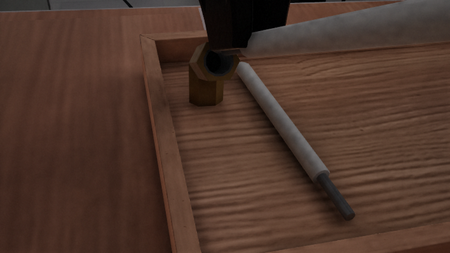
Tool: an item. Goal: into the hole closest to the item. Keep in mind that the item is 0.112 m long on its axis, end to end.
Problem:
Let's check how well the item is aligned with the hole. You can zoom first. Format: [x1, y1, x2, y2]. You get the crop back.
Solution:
[190, 0, 290, 100]
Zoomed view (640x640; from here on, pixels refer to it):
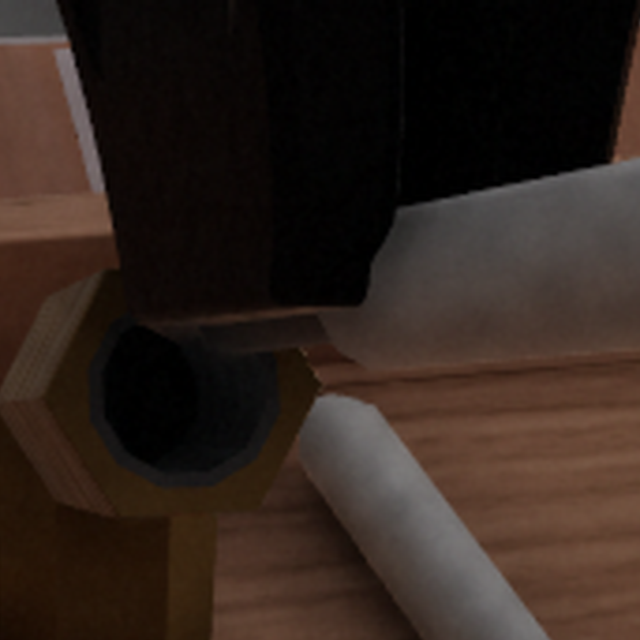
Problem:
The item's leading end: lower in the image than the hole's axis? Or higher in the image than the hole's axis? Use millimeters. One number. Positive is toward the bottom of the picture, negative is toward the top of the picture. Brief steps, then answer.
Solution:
Leading end at (231, 314), hole at (184, 391)
Gap along the axis ≈ 2.8 mm
Pushed straight in, it lands at (224, 316)
Its miss has a component of 74.7 px toward the top of the picture
Scale that way ≈ 16.63 px/mm
Offset = 74.7 / 16.63 = 4.5 mm
Answer: -4.5
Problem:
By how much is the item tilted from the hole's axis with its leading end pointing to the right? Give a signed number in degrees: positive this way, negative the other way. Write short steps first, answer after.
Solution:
Leading end at (231, 314)
30 mm back along its center line: (449, 283)
If it were straight, that would be at (325, 291)
The difference has a component of 127.2 px to the right
At about 19.7 px/mm, that's 127.2 / 19.7 = 6.5 mm
Its rear end leans asin(6.5 / 30) = 13° that way, so its leading end points to the left
Answer: -13
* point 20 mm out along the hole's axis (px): (235, 386)
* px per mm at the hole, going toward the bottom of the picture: 16.6
